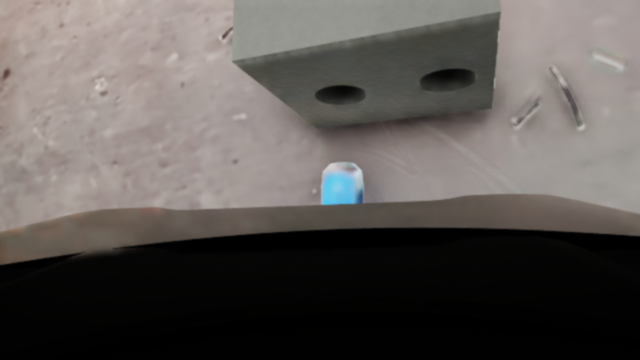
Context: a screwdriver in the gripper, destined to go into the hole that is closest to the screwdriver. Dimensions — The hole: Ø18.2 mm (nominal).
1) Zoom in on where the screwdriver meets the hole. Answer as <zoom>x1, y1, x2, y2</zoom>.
<zoom>260, 30, 440, 210</zoom>
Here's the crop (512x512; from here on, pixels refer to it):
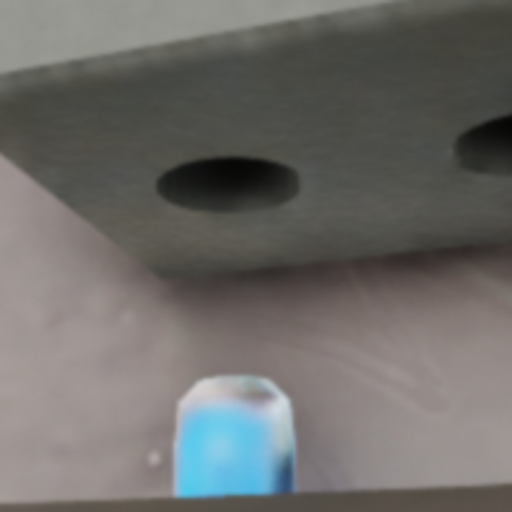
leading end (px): (234, 378)
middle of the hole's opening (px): (229, 186)
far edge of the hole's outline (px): (229, 212)
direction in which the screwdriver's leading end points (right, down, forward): [0.00, -0.99, 0.16]
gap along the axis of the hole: 23.9 mm
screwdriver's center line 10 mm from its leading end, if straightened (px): (234, 459)
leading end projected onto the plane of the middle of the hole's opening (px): (232, 193)
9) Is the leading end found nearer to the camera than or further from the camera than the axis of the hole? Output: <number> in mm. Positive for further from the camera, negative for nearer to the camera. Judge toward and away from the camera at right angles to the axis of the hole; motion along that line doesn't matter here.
2.1
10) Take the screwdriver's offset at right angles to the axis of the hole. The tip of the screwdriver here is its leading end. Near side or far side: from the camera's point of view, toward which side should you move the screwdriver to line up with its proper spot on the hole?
Near side
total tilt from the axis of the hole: 1 degree
